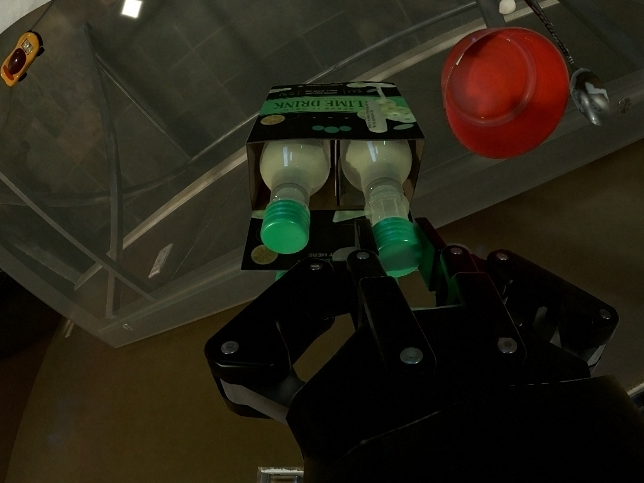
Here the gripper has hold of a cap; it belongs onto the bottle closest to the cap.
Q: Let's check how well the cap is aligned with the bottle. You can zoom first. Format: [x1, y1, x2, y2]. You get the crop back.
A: [340, 190, 440, 290]
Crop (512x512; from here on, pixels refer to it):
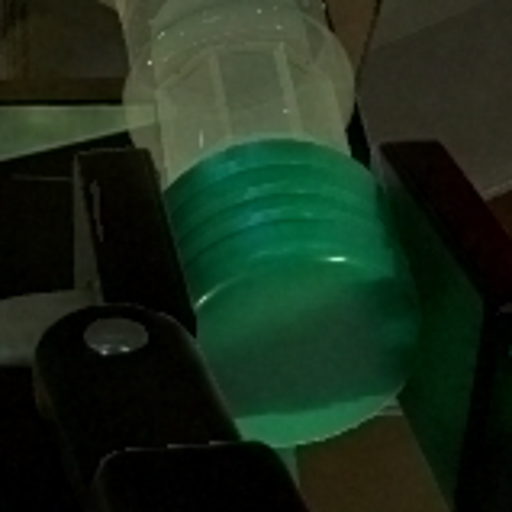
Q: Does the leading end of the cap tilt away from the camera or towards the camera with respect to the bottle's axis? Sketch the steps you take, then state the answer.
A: Leading end at [265, 237]
10 mm back along its center line: [281, 305]
If it were straight, that would be at [279, 311]
The difference has a component of 5.6 px towards the camera
At about 7.06 px/mm, that's 5.6 / 7.06 = 0.8 mm
Its tail end leans asin(0.8 / 10) = 5° that way, so its leading end points away from the camera
Answer: Away
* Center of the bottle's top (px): [260, 203]
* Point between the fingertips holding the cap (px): [258, 231]
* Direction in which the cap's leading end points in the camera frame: [0.01, -0.65, 0.76]
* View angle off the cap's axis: 41°
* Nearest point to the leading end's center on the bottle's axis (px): [266, 236]
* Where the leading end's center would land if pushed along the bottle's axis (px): [259, 205]
